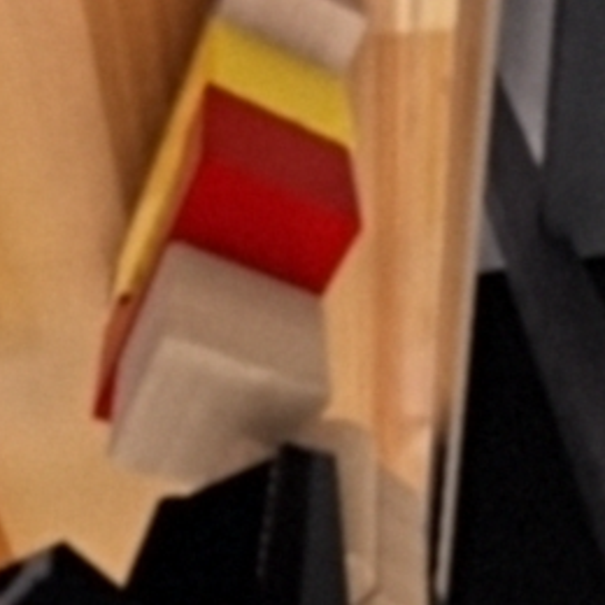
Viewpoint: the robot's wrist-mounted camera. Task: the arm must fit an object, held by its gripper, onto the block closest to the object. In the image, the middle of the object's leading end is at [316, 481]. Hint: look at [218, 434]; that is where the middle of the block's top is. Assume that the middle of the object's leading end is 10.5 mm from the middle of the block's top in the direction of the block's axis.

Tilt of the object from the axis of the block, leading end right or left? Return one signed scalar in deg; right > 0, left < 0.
6
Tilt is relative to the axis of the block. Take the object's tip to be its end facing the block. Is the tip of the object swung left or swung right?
It's swung right.
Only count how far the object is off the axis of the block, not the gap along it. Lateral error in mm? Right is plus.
15 mm
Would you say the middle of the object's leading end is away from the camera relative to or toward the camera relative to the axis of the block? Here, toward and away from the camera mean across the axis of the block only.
Away
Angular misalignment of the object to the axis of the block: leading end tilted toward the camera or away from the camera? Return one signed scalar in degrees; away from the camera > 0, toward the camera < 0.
-2
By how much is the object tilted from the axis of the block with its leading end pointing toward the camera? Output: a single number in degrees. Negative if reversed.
2
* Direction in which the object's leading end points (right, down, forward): [0.04, -0.77, 0.64]
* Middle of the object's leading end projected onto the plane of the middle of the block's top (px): [312, 437]
